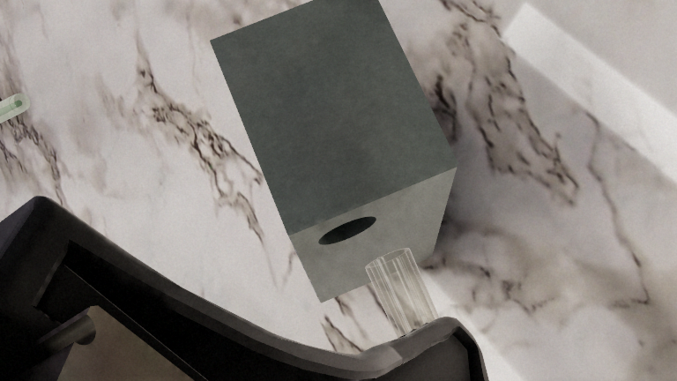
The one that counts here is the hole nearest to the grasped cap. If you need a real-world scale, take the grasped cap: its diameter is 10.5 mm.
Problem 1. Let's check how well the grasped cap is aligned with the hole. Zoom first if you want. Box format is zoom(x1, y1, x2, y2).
zoom(280, 161, 500, 381)
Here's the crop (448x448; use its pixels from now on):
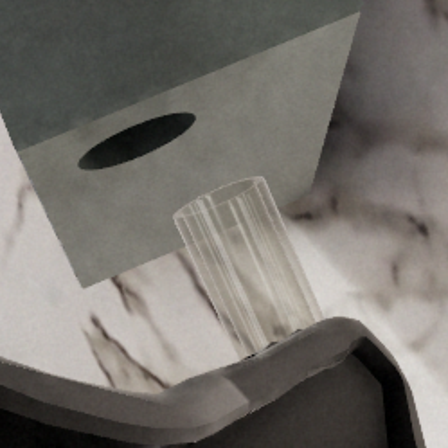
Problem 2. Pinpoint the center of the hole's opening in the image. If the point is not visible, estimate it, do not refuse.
(137, 141)
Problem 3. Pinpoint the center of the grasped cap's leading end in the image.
(218, 197)
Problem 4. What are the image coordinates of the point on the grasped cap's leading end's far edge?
(220, 204)
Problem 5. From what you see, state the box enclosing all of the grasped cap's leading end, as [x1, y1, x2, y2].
[172, 175, 263, 218]
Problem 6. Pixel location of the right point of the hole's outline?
(195, 116)
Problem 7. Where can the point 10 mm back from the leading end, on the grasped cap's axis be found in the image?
(257, 284)
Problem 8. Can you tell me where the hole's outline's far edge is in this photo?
(143, 155)
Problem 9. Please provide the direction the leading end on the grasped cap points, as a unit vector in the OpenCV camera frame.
[-0.39, -0.88, 0.27]
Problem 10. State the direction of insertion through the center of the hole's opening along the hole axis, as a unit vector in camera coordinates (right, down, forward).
[-0.38, -0.88, 0.29]
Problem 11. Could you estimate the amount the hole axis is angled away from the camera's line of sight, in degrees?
76
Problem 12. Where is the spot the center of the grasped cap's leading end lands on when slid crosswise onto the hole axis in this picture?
(169, 218)
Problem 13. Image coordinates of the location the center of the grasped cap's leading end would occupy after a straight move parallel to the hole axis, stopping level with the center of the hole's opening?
(184, 120)
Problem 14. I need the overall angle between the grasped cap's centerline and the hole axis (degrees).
1
